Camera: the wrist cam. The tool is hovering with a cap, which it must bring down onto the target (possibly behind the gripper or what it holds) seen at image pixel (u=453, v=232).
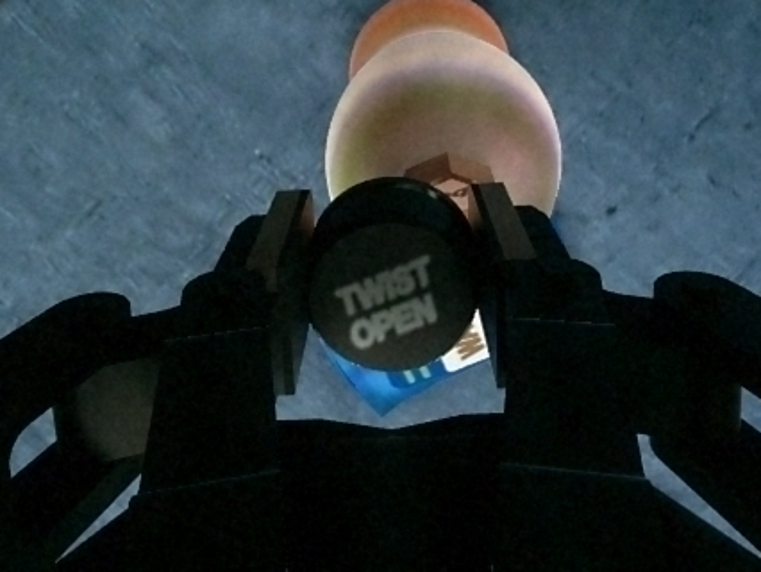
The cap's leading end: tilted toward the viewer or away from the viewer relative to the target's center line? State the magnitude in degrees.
1 degree toward
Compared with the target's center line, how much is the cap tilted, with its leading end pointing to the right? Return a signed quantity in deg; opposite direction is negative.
0
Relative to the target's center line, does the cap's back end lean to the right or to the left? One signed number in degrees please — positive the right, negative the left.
0
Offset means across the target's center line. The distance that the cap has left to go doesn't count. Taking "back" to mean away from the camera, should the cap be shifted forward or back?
back
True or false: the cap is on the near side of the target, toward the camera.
True
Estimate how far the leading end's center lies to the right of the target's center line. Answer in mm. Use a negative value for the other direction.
-13
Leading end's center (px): (392, 253)
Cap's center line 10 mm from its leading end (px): (393, 279)
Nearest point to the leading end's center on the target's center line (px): (459, 264)
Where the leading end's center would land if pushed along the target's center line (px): (392, 222)
